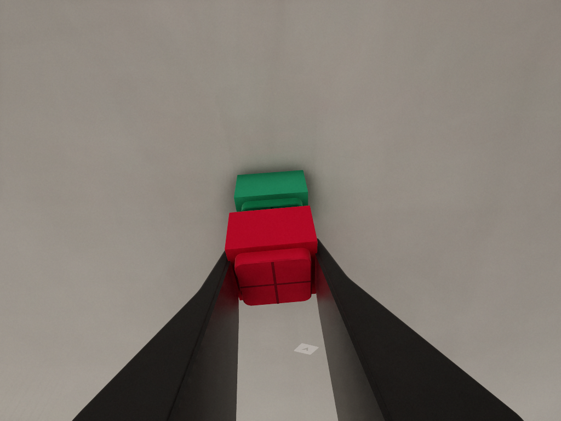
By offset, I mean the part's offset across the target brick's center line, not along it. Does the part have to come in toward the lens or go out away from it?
out
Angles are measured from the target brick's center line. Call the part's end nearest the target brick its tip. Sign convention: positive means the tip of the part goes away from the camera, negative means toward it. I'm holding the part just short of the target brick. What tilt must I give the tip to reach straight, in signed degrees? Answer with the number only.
3.7
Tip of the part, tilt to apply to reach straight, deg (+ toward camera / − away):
-3.7°
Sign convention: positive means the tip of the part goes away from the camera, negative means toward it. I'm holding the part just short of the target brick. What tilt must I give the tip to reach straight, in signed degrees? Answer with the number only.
3.7
